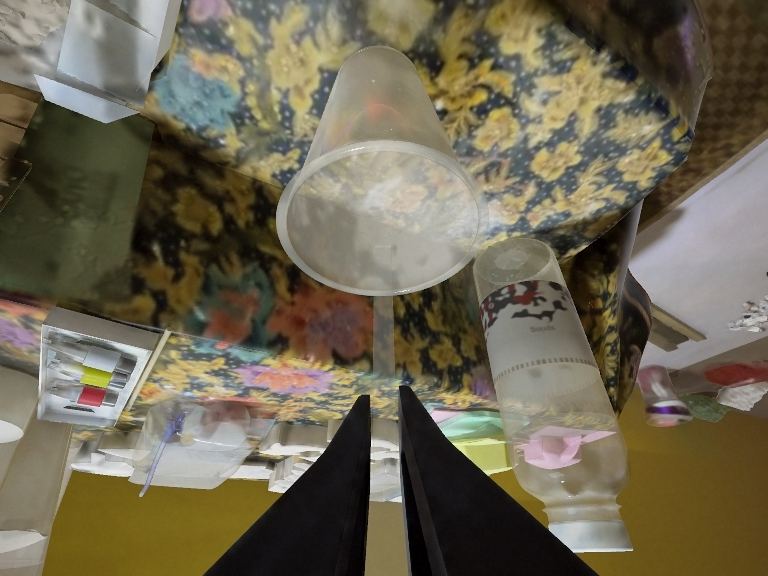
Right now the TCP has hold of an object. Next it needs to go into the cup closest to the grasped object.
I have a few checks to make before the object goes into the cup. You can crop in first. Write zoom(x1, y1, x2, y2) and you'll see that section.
zoom(170, 0, 550, 380)
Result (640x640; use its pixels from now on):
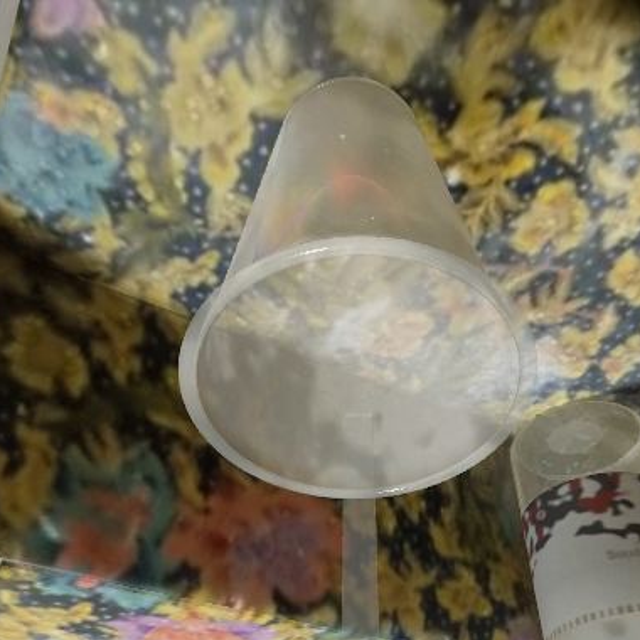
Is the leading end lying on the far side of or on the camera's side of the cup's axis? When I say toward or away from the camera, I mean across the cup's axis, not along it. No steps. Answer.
far side
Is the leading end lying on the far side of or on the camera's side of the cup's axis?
far side
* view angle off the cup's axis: 45.5°
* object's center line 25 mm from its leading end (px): (359, 504)
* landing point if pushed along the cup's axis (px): (357, 407)
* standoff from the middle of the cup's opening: 1.8 mm
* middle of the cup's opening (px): (358, 399)
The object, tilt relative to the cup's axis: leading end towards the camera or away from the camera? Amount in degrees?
5.1° towards
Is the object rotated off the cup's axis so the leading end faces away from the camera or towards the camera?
towards
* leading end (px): (358, 413)
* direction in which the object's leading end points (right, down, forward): [-0.01, -0.85, 0.52]
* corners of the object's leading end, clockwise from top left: (343, 410), (372, 410), (372, 415), (343, 416)
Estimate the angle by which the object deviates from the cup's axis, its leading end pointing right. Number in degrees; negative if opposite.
+1.0
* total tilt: 5.2°
